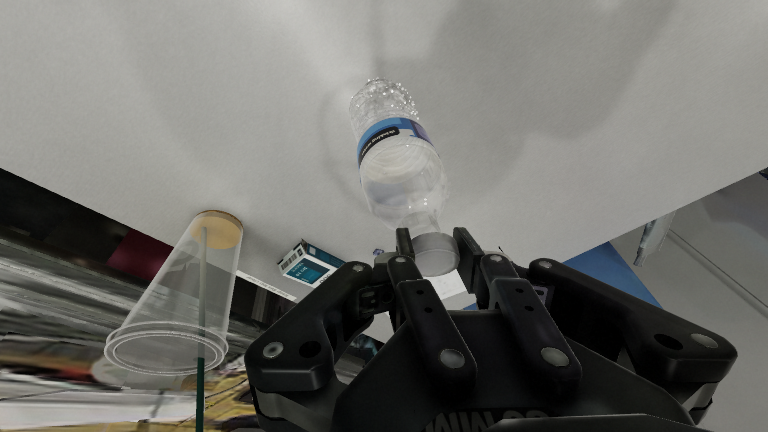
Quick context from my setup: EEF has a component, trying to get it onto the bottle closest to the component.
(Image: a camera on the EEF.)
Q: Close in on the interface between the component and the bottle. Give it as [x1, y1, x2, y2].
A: [380, 210, 480, 310]
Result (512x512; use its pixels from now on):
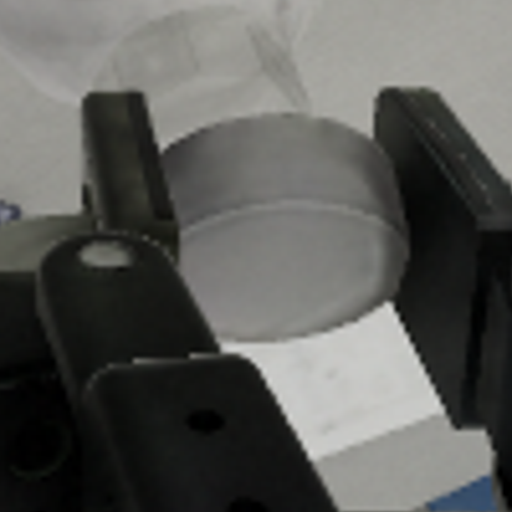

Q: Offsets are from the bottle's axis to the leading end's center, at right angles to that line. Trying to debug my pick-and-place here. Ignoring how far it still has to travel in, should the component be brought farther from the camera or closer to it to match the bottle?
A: Closer

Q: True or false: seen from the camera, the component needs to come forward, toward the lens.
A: True
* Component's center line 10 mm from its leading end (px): [273, 264]
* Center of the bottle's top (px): [210, 136]
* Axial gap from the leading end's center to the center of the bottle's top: 7 mm
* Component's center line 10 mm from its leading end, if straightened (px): [285, 257]
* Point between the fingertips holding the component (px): [254, 166]

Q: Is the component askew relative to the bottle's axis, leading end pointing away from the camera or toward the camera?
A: Toward

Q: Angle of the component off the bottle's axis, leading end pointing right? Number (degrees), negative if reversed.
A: 8

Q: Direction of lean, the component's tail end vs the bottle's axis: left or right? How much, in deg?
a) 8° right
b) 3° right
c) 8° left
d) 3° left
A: c
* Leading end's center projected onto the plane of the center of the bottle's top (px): [244, 140]
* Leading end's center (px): [261, 188]
